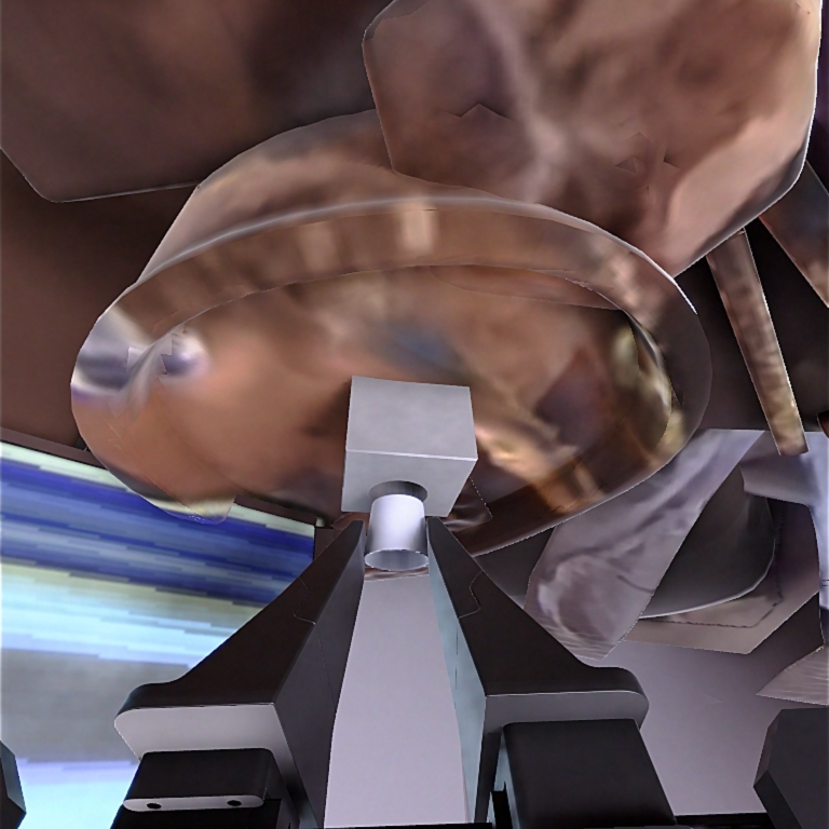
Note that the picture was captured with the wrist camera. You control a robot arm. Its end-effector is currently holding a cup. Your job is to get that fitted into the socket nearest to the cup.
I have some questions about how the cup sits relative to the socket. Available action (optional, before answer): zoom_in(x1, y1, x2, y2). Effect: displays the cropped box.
zoom_in(310, 460, 470, 620)
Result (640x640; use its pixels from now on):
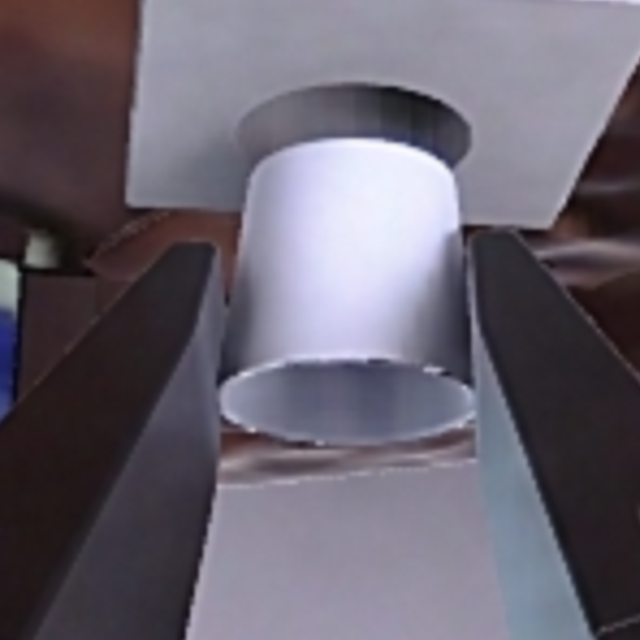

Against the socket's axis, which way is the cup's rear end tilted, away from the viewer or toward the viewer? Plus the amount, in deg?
1° away

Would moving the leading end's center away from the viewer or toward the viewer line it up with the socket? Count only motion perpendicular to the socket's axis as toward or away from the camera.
Away

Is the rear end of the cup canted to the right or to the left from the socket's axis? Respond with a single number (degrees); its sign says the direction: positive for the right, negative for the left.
-1
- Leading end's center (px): [352, 181]
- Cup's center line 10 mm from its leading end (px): [350, 291]
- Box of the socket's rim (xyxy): [233, 82, 473, 193]
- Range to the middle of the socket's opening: 16.5 cm
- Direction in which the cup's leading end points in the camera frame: [0.00, -0.81, 0.59]
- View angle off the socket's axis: 63°
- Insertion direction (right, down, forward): [-0.02, -0.80, 0.61]
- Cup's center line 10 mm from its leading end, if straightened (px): [352, 291]
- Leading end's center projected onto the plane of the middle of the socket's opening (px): [353, 119]
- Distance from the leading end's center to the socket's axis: 4 mm
